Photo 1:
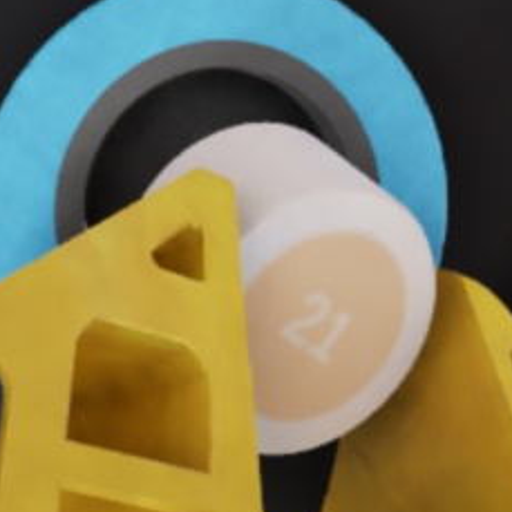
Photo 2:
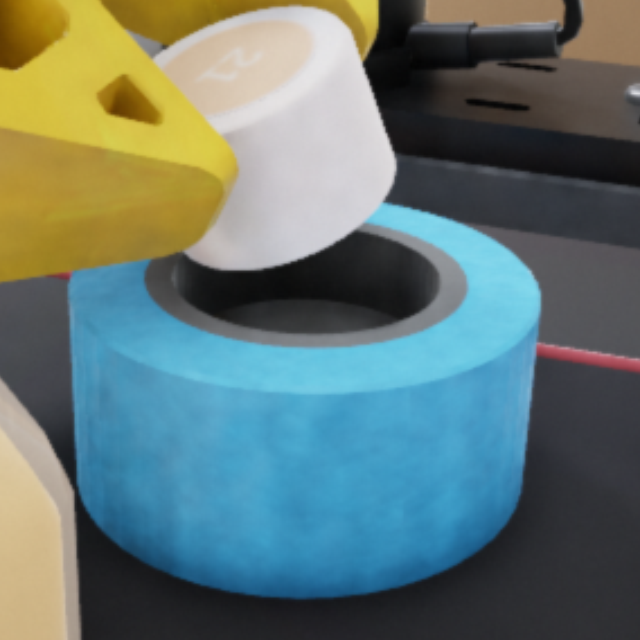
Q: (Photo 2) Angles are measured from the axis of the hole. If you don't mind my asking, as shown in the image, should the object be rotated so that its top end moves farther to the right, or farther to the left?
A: Its top end should move 20.0° farther to the right.
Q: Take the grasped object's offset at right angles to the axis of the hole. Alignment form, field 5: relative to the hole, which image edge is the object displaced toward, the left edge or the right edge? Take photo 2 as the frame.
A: Left edge
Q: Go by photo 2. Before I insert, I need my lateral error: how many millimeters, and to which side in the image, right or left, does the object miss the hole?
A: 3 mm, left
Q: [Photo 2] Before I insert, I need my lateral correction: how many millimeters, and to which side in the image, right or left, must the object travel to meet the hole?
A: 3 mm, right
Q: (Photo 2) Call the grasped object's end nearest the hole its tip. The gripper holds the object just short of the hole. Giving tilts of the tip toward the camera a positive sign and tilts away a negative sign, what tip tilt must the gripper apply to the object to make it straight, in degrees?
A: +14.6°
